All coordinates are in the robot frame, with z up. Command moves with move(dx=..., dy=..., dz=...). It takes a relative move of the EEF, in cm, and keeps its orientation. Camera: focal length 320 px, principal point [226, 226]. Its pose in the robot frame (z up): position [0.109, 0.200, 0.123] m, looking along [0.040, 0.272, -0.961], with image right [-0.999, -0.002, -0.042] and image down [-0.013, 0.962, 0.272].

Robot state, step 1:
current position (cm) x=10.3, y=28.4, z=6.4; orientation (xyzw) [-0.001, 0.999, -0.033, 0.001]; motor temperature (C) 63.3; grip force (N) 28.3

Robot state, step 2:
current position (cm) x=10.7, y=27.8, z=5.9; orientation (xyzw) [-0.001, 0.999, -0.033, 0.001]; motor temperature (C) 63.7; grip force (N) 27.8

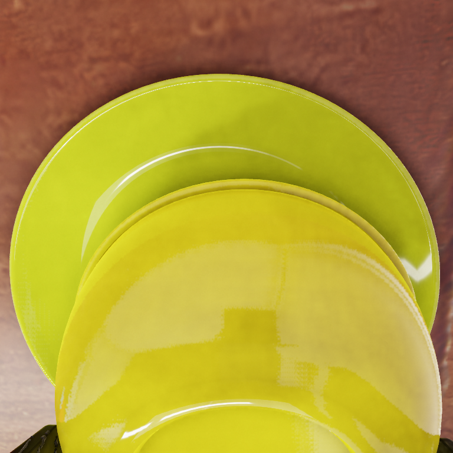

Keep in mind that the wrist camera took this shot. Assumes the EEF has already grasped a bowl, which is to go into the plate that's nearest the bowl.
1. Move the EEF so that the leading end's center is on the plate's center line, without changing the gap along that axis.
move(dx=0.9, dy=-1.0, dz=0.0)
